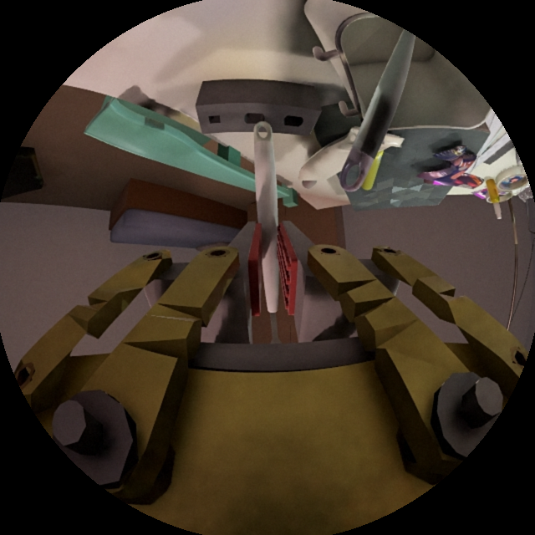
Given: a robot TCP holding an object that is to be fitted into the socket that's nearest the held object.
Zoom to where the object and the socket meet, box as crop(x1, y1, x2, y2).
crop(210, 70, 310, 170)
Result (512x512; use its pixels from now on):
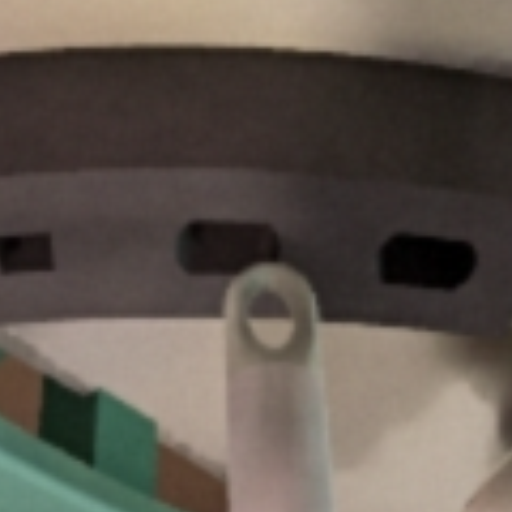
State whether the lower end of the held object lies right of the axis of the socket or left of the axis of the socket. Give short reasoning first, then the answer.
Leading end at x=267, y=270, socket at x=227, y=248
Gap along the axis ≈ 9.8 mm
Pushed straight in, it lands at x=266, y=230
Its miss has a component of 39.3 px right
Scale that way ≈ 6.42 px/mm
Offset = 39.3 / 6.42 = 6.1 mm
Answer: Right
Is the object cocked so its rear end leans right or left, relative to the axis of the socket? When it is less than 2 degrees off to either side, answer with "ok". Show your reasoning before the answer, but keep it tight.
Leading end at x=267, y=270
30 mm back along its center line: x=277, y=420
If it were straight, that would be at x=273, y=419
The difference has a component of 3.4 px right
At about 7.37 px/mm, that's 3.4 / 7.37 = 0.5 mm
Its rear end leans asin(0.5 / 30) = 1° that way, so its leading end points left
Answer: ok
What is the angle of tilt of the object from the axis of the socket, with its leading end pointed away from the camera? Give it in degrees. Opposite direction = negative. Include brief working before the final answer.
Leading end at x=267, y=270
30 mm back along its center line: x=277, y=420
If it were straight, that would be at x=273, y=419
The difference has a component of 1.3 px farther from the camera
At about 4.16 px/mm, that's 1.3 / 4.16 = 0.3 mm
Its rear end leans asin(0.3 / 30) = 1° that way, so its leading end points closer to the camera
Answer: -1
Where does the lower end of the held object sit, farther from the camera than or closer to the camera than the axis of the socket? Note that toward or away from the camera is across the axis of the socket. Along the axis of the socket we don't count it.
Closer
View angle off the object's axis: 45 degrees
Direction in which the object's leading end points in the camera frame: [-0.05, -1.00, 0.02]
